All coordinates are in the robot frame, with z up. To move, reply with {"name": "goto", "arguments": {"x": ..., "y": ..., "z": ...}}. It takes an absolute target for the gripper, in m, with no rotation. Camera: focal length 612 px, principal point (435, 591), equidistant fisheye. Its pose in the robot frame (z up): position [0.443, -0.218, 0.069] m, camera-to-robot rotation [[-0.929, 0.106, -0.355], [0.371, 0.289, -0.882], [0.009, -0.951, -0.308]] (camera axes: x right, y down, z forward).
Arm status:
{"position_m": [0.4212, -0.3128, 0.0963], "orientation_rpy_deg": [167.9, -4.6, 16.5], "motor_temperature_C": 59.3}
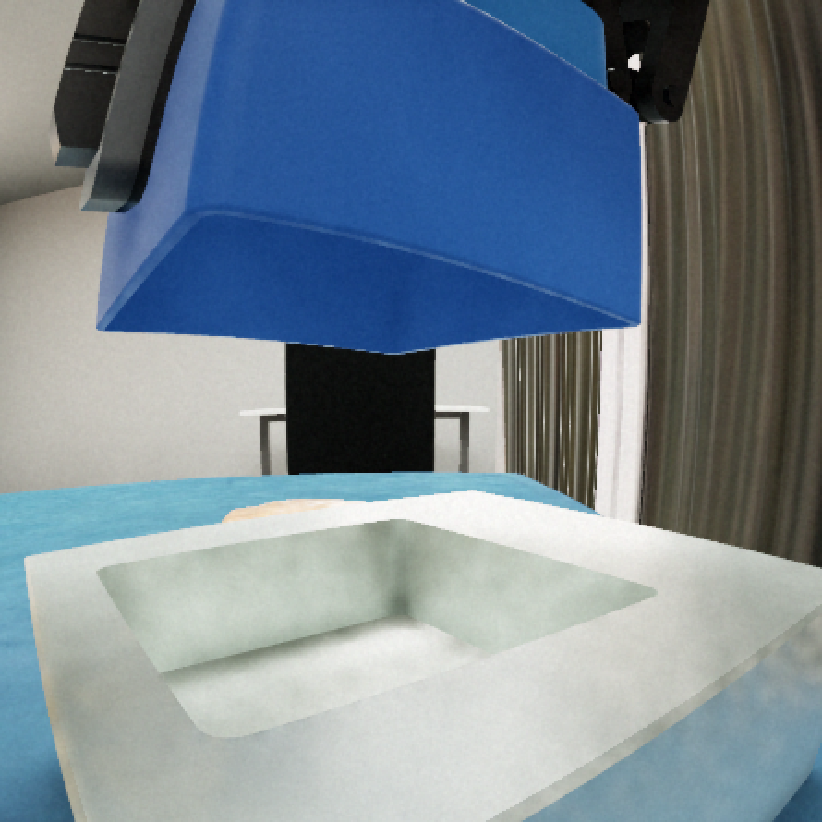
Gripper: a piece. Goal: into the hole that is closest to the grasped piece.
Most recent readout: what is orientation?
[167.9, -4.6, 16.5]
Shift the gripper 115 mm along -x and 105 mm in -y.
{"name": "goto", "arguments": {"x": 0.3062, "y": -0.4178, "z": 0.0963}}
